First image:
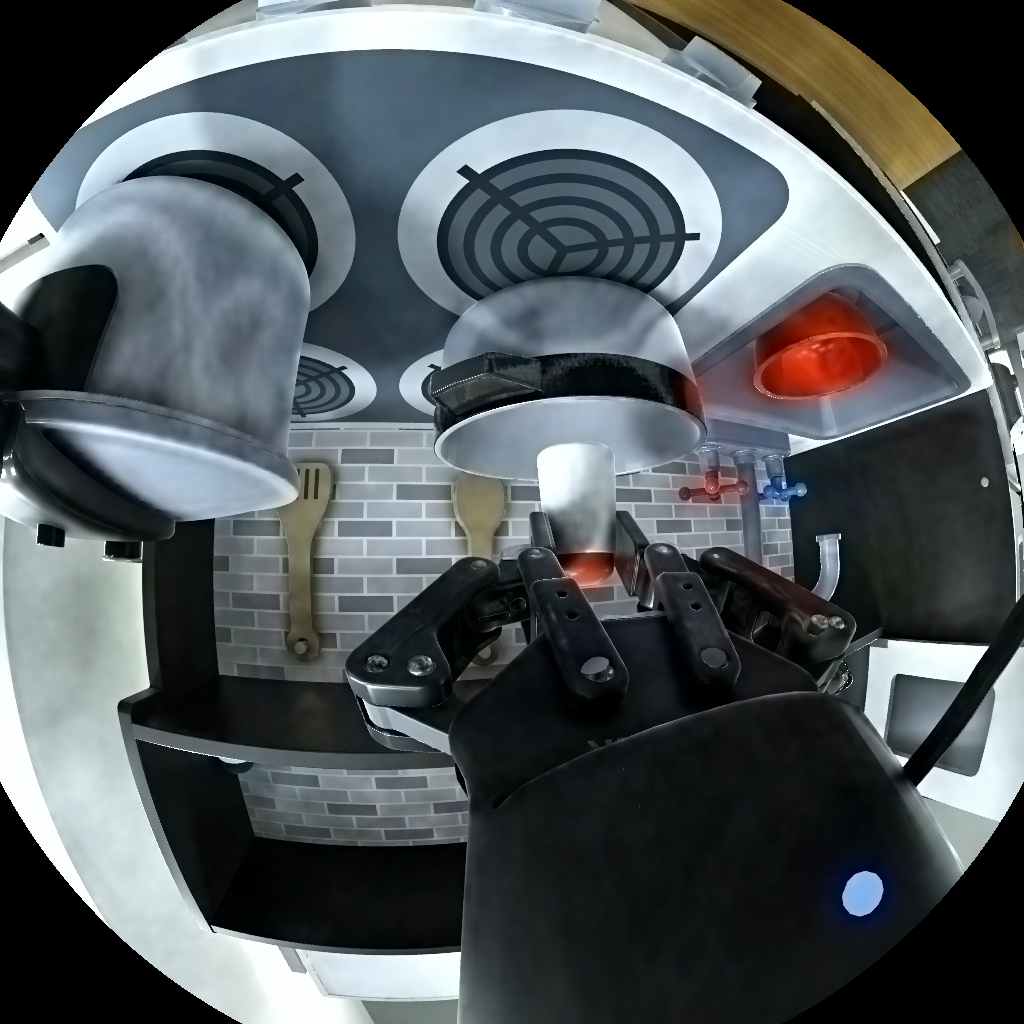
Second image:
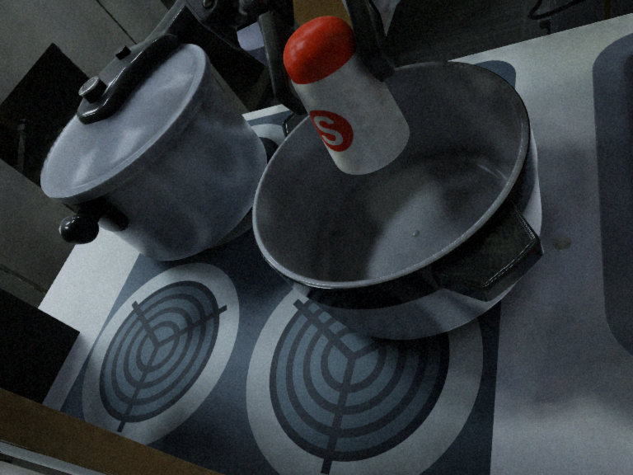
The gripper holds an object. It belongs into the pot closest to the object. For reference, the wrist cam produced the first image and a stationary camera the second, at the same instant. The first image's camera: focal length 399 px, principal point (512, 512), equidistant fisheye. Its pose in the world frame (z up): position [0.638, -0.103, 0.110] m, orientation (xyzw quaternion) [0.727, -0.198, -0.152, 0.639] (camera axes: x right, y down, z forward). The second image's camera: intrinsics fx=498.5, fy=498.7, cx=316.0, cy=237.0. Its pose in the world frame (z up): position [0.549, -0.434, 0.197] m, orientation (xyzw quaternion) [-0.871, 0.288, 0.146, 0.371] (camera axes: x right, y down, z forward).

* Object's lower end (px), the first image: (575, 453)
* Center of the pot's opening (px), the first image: (571, 452)
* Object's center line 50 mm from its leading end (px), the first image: (581, 566)
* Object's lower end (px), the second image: (373, 147)
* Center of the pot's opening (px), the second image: (373, 160)
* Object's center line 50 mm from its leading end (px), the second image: (318, 48)
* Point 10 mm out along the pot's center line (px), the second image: (363, 144)
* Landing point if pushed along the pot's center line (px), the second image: (375, 151)
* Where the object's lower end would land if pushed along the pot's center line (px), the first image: (575, 448)
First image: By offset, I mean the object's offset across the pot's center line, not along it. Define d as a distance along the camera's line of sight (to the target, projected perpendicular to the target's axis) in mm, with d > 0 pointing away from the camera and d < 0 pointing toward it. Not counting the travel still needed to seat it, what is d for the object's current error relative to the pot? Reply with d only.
-5
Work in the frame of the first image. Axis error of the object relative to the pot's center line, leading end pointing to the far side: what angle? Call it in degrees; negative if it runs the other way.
4
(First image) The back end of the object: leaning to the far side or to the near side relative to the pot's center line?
Near side
